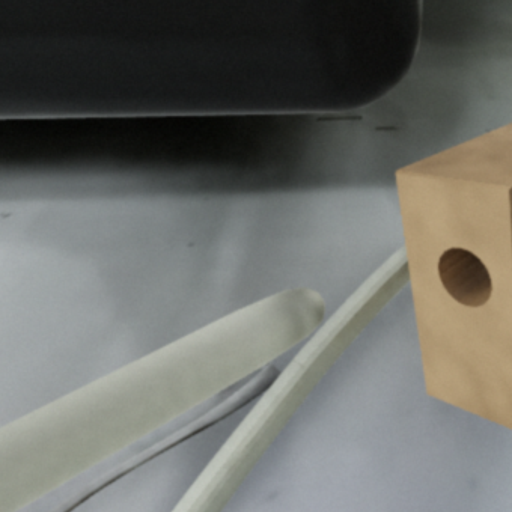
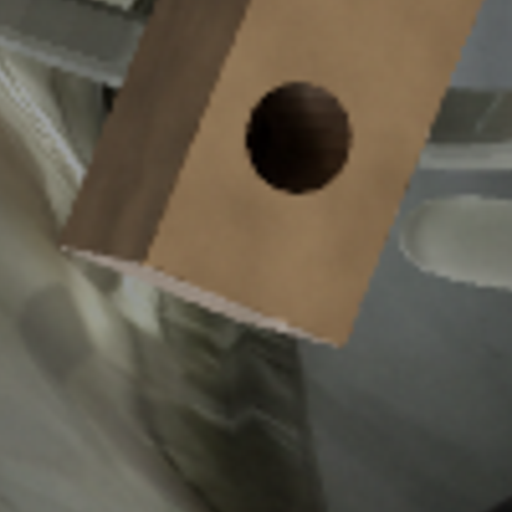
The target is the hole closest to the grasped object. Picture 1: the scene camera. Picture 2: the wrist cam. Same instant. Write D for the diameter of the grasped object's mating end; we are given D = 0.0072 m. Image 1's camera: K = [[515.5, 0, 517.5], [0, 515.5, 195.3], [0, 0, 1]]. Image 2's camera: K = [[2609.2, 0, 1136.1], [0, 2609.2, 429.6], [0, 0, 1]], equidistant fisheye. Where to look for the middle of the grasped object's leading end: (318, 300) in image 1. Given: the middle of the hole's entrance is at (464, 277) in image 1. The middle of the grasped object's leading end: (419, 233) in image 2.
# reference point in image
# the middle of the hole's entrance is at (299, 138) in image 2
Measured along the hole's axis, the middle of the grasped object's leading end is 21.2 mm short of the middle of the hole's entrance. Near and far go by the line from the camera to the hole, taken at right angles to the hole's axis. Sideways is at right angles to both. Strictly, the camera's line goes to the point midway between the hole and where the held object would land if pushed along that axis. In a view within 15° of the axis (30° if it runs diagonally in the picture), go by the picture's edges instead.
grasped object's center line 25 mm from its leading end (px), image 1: (83, 427)
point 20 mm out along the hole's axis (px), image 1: (372, 348)
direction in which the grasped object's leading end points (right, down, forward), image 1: [0.62, -0.34, 0.71]
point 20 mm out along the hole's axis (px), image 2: (367, 140)
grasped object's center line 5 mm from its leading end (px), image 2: (447, 237)
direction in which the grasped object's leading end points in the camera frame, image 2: [-0.70, -0.12, 0.71]
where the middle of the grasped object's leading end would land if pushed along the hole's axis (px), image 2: (342, 224)
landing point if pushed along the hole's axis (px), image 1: (425, 237)
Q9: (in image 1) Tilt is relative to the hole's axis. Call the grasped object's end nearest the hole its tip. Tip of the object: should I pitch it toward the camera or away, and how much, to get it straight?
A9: Away, 8°
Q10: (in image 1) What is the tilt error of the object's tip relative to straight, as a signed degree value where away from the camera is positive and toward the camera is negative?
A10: -8°
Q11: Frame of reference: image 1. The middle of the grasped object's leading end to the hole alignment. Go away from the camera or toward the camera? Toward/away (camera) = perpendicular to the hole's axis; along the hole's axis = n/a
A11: toward
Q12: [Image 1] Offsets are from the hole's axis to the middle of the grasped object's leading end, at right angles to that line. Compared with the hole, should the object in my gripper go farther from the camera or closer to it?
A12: It should go closer to the camera.
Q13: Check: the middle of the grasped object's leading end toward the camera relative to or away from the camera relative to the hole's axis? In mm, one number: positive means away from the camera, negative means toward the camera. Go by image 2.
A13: 5.1
